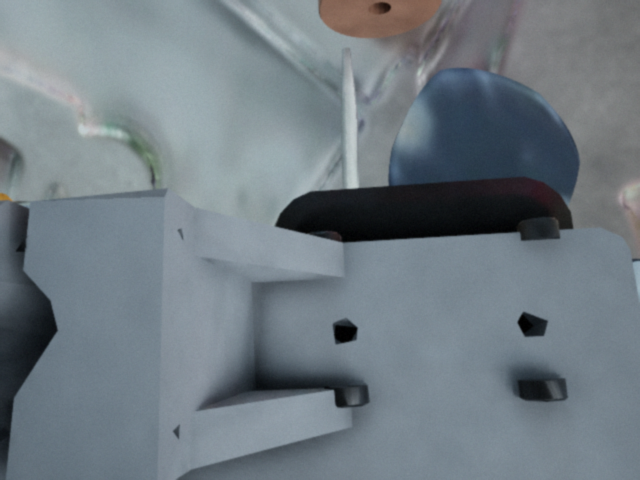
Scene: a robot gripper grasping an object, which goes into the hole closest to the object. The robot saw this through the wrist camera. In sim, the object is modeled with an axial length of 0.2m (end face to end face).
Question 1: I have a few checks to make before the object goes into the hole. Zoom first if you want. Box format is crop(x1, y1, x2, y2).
crop(230, 0, 410, 180)
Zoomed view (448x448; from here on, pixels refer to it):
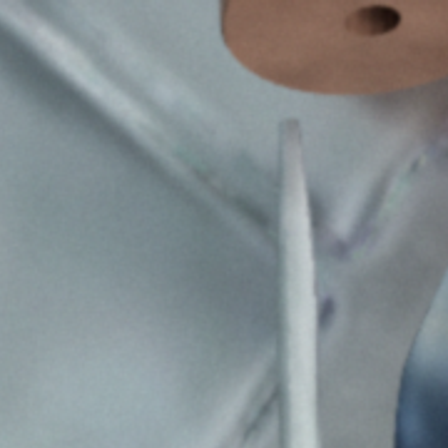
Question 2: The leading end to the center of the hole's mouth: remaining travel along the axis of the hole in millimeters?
9.1 mm
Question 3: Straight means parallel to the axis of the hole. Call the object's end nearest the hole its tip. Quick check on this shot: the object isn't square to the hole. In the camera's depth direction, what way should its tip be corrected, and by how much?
Away from the camera, 4°
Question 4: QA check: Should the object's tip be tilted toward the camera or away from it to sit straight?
The tip should be tilted 4° away from the camera.
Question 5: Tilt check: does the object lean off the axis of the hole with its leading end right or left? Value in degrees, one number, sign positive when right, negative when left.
1
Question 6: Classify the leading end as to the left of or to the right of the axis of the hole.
left
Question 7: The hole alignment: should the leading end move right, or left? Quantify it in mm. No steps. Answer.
12.1 mm right
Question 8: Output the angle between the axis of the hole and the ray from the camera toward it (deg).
60
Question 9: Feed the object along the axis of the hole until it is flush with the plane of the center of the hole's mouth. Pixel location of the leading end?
[285, 60]
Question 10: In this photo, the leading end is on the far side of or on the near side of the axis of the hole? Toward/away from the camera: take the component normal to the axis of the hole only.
far side
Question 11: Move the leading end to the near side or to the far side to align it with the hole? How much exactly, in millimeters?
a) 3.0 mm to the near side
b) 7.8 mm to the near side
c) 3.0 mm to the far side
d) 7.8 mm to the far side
b
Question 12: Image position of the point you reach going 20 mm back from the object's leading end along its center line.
[293, 263]
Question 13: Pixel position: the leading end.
[289, 122]
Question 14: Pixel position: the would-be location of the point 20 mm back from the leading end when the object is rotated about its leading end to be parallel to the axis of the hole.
[296, 259]
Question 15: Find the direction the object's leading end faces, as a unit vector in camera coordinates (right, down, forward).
[-0.03, -1.00, 0.02]
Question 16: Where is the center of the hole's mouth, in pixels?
[372, 21]
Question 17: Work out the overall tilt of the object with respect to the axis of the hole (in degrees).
4
